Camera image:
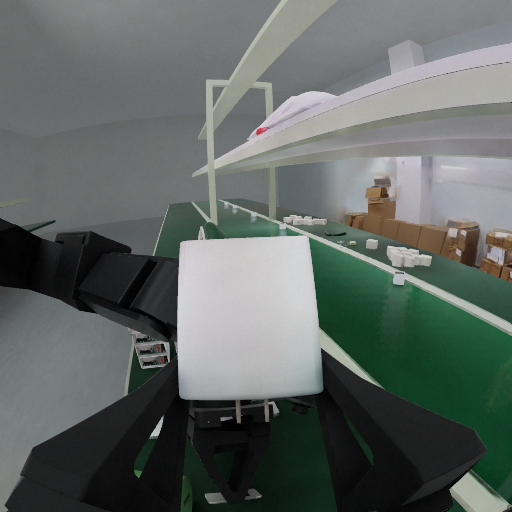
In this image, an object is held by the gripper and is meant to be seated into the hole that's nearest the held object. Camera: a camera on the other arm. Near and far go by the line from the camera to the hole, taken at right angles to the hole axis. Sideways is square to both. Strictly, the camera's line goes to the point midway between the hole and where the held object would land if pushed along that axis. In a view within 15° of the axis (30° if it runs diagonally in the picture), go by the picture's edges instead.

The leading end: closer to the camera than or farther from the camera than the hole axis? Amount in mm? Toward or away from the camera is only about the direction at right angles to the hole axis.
Can't tell exactly from this view: somewhere between 6 mm closer and 11 mm farther. A closer look or another angle would help.
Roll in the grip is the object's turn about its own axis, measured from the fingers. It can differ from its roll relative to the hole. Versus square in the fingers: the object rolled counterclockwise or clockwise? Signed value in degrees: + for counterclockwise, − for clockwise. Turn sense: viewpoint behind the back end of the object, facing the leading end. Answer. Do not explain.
1
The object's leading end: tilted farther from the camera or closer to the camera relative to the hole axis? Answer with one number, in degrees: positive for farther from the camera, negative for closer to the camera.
-18
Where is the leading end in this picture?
x=206, y=498
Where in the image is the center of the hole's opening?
x=186, y=499
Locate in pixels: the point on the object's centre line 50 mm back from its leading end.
x=257, y=492
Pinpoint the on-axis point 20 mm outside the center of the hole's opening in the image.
x=208, y=500
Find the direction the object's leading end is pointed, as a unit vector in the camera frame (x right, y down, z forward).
[-0.94, -0.13, -0.33]
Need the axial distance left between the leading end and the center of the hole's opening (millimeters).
18 mm
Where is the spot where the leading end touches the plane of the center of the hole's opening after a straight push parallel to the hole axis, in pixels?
x=187, y=497
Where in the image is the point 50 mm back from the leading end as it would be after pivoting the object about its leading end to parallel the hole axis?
x=260, y=497
